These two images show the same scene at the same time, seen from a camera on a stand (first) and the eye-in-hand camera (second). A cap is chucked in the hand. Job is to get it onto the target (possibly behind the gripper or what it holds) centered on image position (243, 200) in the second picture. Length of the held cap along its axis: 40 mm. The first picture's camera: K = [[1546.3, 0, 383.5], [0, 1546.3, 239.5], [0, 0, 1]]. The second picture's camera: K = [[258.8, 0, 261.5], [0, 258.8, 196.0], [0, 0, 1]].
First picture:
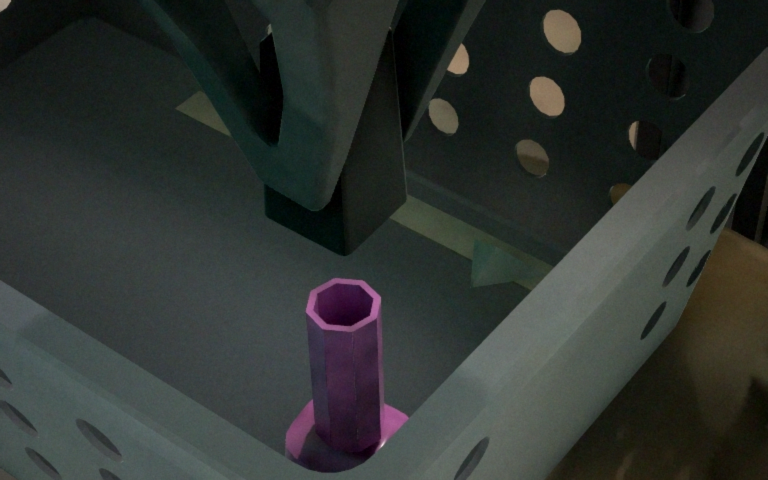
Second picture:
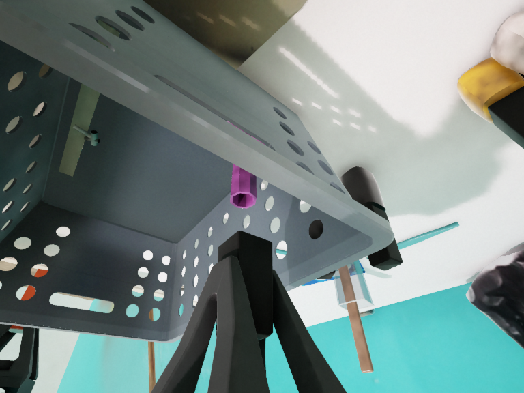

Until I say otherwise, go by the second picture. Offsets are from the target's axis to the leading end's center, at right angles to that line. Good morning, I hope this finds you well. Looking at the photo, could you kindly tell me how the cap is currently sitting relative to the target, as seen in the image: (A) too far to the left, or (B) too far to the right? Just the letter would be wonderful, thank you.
B
